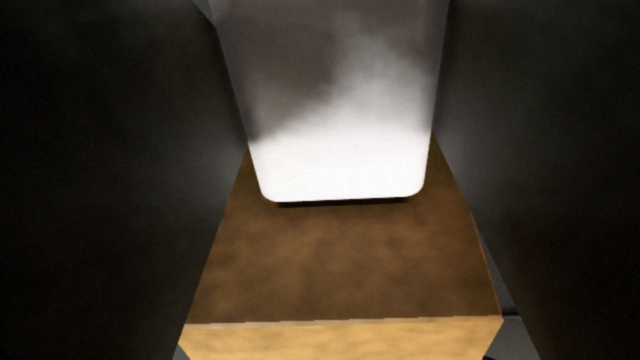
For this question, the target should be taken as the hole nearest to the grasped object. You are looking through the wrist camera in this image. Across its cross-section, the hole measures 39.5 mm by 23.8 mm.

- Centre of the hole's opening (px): (340, 169)
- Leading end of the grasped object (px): (340, 164)
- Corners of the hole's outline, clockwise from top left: (267, 141), (412, 134), (427, 202), (259, 209)
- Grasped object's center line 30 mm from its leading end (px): (333, 54)
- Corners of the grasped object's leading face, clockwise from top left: (267, 137), (413, 130), (427, 196), (258, 203)
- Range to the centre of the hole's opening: 11.0 cm
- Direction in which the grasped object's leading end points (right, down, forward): [0.08, 0.67, 0.74]
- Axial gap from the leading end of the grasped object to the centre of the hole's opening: 4.4 mm
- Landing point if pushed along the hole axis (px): (341, 177)
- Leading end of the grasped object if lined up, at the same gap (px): (340, 156)
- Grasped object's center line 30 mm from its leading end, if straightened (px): (335, 54)
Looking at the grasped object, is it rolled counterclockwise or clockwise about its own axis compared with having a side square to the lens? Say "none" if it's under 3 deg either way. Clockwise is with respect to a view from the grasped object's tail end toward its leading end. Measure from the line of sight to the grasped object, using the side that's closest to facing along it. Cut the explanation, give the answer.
none
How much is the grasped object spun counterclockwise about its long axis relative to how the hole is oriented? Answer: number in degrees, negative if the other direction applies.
-0.7
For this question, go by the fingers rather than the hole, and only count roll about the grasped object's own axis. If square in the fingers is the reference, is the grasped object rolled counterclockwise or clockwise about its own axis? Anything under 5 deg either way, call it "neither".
neither
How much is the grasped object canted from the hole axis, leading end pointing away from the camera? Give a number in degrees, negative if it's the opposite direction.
-0.2
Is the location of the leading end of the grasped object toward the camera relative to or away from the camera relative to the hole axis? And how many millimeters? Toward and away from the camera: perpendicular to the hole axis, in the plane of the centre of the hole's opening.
Toward, 2.7 mm
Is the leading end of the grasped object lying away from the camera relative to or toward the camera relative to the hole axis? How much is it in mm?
Toward, 2.7 mm
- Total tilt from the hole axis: 0.9 deg
